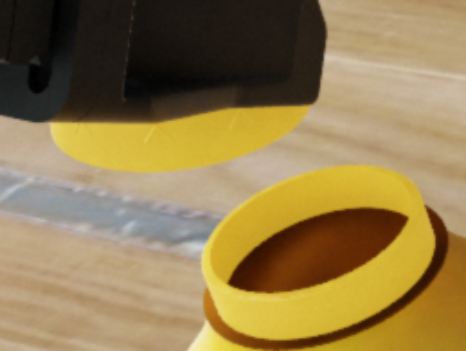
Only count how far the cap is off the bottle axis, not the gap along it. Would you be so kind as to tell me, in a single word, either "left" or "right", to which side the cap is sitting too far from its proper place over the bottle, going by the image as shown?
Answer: left

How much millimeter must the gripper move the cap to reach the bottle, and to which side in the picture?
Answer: 12 mm to the right

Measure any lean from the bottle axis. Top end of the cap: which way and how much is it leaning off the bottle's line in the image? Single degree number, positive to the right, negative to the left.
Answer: 11.4°

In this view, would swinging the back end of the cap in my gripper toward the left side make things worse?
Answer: No

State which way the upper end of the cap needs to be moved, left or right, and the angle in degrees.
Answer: Left, 11.4 degrees

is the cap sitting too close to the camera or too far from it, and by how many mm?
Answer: too far from the camera, 9 mm

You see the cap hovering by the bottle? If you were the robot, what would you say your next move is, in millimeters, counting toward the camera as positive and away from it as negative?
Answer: +9 mm

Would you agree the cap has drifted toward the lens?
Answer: No
